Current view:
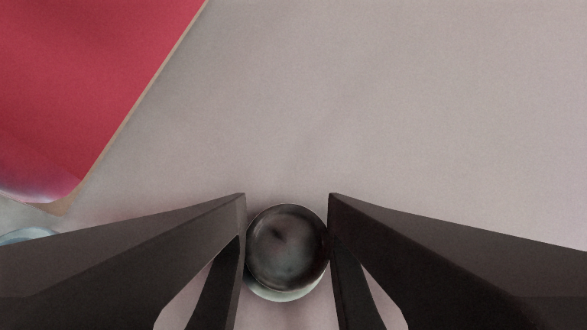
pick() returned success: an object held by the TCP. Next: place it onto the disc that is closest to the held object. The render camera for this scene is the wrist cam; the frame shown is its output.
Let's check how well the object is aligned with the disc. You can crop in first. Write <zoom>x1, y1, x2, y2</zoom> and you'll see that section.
<zoom>180, 110, 380, 310</zoom>
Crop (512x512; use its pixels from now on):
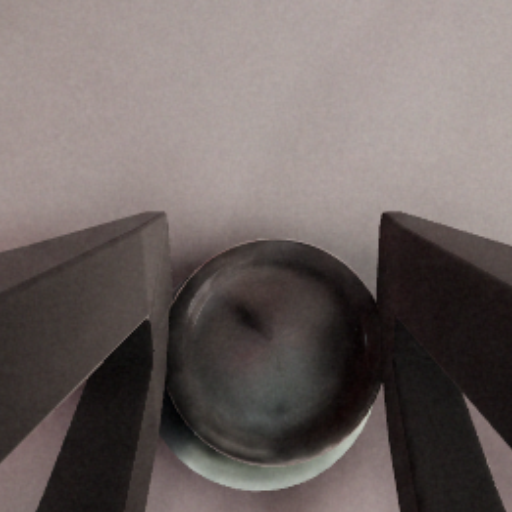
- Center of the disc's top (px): [260, 360]
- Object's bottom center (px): [274, 348]
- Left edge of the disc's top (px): [142, 360]
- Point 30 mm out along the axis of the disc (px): [253, 300]
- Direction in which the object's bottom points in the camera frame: [0.00, 0.47, 0.88]
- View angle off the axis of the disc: 10°
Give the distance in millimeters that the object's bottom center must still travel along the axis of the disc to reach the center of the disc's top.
Can't tell exactly from nearly end-on: roughly 0 to 8 mm. A side view would help.
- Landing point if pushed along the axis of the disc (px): [274, 354]
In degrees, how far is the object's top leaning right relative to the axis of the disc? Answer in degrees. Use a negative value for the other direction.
-1
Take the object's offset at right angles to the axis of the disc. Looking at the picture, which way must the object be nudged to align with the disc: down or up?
Down
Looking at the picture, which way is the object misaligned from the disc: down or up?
Up
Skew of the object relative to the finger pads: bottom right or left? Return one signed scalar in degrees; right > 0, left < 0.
0
